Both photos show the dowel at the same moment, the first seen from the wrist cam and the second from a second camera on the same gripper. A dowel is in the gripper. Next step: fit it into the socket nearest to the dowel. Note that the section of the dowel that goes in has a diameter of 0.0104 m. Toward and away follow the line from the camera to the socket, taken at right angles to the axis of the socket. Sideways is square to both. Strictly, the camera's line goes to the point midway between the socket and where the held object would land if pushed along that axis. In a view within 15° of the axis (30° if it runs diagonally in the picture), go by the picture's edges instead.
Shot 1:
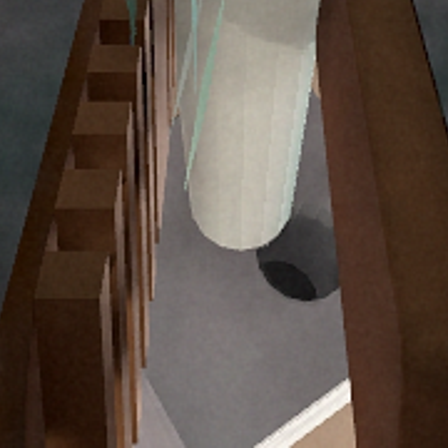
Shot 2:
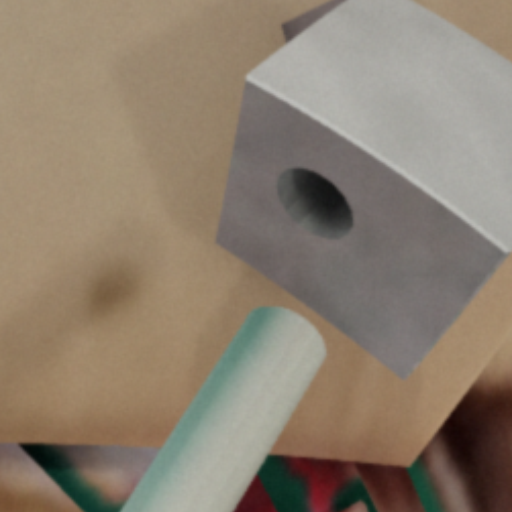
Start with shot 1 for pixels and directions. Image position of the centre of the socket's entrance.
(304, 250)
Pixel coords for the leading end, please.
(241, 199)
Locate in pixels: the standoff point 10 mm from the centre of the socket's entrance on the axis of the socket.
(319, 220)
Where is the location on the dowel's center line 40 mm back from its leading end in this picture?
(245, 43)
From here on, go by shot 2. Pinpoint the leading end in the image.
(290, 330)
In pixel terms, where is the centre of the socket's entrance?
(314, 204)
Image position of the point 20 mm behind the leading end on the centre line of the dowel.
(211, 458)
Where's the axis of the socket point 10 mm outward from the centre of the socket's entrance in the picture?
(270, 248)
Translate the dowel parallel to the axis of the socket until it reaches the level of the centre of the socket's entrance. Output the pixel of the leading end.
(353, 260)
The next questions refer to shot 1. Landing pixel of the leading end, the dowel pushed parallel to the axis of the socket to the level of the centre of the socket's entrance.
(225, 246)
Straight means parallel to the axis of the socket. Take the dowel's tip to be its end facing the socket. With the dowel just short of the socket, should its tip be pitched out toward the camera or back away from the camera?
Out toward the camera
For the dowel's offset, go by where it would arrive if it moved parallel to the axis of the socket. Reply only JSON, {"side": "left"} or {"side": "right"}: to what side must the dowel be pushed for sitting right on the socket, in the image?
{"side": "right"}
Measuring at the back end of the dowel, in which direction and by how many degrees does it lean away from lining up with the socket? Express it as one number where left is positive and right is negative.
+4°
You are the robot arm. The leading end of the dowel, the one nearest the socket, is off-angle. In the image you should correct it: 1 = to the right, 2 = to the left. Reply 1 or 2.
2
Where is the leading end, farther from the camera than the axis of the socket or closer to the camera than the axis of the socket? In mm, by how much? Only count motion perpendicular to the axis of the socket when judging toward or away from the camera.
closer, 3.5 mm
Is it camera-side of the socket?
Yes.
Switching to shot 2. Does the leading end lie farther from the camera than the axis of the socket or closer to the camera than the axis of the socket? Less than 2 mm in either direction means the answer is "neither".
farther
